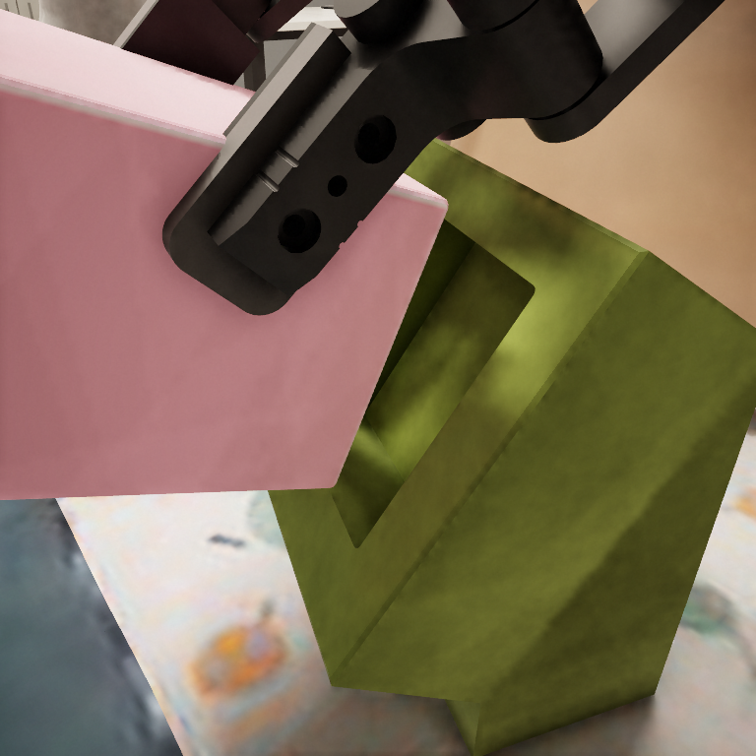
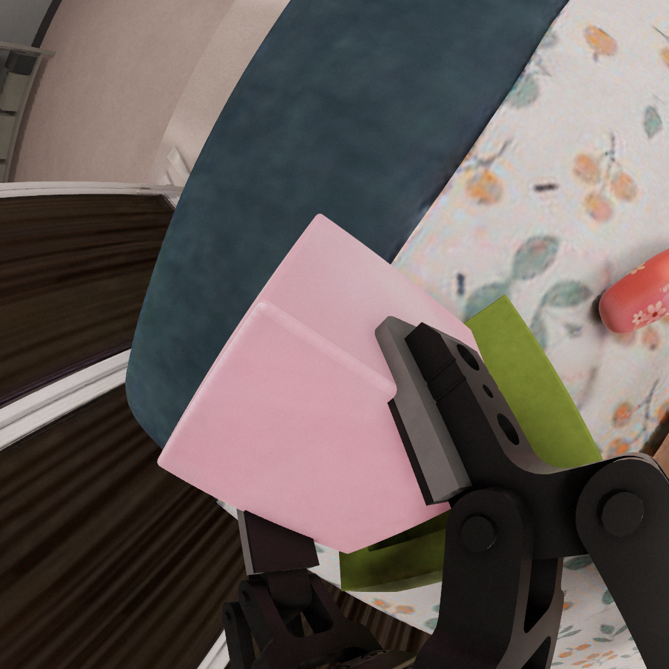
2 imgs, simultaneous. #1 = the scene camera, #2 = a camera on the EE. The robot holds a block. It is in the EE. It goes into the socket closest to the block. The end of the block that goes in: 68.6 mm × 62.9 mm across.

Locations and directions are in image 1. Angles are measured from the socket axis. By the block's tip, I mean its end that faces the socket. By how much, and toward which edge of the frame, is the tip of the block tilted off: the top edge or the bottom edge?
15° toward the top edge
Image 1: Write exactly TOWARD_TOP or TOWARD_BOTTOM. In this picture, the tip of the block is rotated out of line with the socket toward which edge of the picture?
TOWARD_TOP
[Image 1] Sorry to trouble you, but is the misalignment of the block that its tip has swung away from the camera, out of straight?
Yes
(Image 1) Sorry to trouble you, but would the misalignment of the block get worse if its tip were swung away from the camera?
Yes
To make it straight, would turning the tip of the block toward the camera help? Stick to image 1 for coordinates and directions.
Yes
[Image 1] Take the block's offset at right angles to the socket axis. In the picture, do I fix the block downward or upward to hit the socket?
Fix it downward in the picture.
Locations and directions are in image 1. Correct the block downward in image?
Yes
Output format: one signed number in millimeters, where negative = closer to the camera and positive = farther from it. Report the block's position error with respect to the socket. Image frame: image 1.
4
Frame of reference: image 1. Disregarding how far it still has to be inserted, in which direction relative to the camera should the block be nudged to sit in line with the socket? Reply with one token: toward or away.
toward
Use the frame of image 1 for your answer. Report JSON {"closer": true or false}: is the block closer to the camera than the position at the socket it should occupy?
{"closer": false}
